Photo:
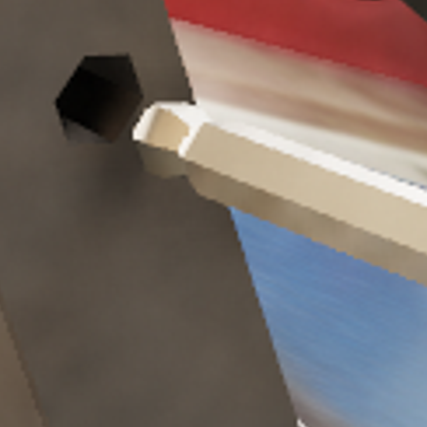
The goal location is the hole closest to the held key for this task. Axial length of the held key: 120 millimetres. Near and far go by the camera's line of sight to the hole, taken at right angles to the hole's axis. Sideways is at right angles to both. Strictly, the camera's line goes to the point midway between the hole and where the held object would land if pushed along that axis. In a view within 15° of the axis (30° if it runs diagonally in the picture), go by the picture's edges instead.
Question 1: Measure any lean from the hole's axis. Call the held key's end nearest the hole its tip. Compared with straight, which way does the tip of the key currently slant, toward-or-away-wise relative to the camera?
Away from the camera
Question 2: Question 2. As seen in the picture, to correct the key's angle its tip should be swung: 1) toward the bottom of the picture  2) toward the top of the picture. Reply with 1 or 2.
2
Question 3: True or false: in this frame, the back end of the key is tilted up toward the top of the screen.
True
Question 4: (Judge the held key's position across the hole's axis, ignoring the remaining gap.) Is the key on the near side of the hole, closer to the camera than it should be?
No
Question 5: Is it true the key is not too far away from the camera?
No
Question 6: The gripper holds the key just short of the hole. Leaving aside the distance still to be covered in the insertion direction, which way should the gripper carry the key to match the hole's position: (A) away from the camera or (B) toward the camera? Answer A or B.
B
